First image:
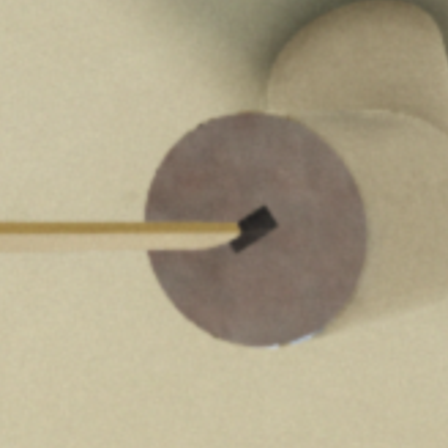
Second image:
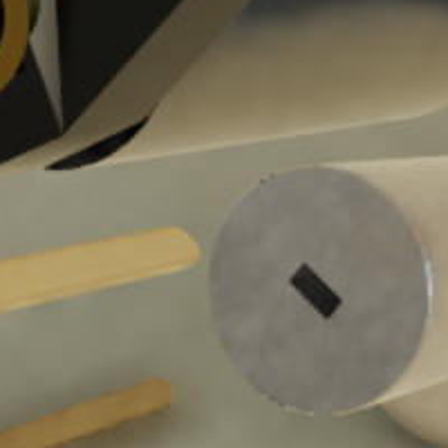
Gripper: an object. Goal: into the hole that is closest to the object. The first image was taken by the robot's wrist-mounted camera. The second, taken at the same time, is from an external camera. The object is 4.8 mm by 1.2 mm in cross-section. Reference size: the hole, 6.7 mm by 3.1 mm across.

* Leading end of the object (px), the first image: (227, 235)
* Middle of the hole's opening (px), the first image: (250, 229)
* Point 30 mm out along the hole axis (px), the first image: (137, 243)
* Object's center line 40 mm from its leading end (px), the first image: (28, 237)
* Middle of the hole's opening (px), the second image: (315, 291)
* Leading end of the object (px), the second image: (190, 244)
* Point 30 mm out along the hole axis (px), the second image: (179, 318)
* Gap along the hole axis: 2.31 cm
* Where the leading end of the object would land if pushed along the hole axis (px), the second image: (294, 230)
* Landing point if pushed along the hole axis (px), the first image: (309, 225)
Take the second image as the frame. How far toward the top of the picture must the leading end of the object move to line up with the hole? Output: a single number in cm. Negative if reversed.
-0.73
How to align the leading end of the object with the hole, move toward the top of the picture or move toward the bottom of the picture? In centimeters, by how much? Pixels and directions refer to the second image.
Down, 0.73 cm
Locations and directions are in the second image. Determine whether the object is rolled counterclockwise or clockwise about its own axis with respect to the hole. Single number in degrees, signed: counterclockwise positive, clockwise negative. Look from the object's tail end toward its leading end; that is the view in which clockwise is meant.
-8.3
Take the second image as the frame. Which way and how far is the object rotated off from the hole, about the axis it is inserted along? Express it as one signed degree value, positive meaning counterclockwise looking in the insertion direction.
-8.3°
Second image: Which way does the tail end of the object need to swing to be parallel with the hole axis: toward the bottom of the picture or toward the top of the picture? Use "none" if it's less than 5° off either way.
none
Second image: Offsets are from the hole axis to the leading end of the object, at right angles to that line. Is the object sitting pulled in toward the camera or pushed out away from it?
Pushed out away from the camera, 1.4 mm.
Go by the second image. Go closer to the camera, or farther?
Closer.
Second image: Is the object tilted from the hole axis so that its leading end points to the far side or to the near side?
Near side
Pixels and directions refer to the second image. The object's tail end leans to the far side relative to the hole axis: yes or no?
Yes
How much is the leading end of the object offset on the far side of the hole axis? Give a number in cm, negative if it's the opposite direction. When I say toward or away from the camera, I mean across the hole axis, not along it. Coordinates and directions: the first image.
-0.75
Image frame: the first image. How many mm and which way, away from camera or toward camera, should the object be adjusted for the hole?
7.5 mm away from the camera.
